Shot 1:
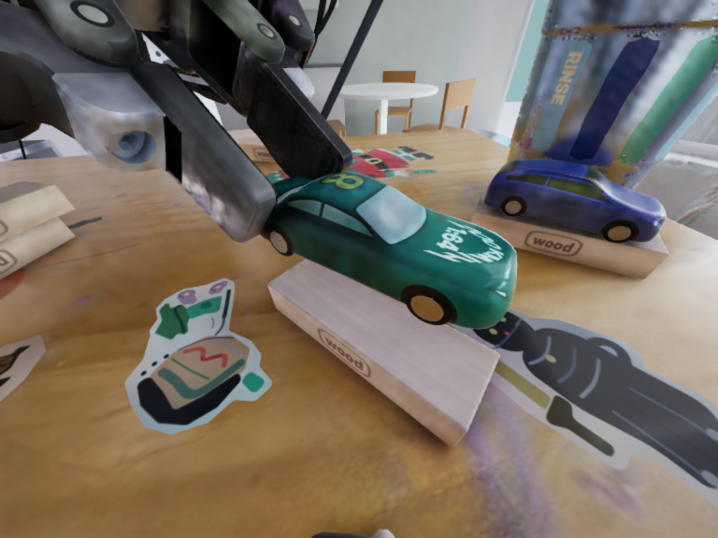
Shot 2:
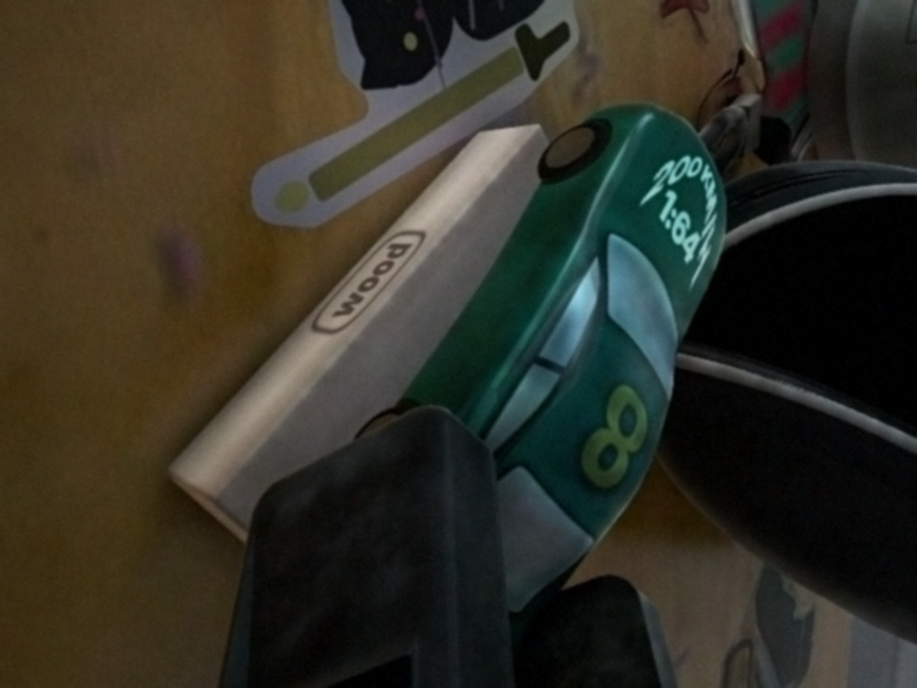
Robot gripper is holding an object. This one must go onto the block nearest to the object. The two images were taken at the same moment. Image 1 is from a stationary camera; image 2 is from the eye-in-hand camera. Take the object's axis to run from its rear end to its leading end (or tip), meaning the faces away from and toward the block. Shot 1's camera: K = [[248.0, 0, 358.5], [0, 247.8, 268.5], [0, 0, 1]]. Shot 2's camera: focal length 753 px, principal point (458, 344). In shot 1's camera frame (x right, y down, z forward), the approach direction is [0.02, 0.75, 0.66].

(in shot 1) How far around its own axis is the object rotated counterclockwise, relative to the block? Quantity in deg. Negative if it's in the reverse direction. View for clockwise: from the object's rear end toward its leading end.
6
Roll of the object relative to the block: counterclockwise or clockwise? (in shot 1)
Counterclockwise
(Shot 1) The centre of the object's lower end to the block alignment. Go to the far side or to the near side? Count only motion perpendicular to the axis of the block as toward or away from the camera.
Near side
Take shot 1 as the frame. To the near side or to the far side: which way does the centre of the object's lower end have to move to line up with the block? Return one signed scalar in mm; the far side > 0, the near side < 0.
-6
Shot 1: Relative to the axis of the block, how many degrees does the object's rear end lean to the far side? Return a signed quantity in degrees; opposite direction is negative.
2
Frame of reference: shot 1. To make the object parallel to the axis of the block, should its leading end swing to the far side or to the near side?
Far side
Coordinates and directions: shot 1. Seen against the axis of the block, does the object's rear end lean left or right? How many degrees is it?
Right, 1°
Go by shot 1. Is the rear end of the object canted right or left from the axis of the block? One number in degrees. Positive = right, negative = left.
1
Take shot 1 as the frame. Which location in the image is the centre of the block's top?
(366, 313)
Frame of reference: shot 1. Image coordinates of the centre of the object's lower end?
(366, 257)
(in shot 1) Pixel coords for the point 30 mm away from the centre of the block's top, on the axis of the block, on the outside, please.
(367, 235)
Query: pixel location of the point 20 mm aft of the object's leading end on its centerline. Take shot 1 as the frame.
(368, 190)
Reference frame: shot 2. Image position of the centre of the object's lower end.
(508, 357)
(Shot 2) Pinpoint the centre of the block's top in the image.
(442, 343)
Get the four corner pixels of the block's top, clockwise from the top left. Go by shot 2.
(540, 119), (598, 240), (327, 607), (206, 500)
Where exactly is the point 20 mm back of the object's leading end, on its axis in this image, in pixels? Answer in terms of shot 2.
(643, 375)
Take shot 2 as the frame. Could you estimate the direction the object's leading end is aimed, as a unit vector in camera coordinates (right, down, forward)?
[-0.66, -0.08, 0.75]
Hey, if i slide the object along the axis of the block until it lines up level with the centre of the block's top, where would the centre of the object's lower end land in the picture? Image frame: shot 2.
(413, 341)
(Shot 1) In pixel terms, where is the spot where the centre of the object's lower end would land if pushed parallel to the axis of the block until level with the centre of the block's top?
(366, 300)
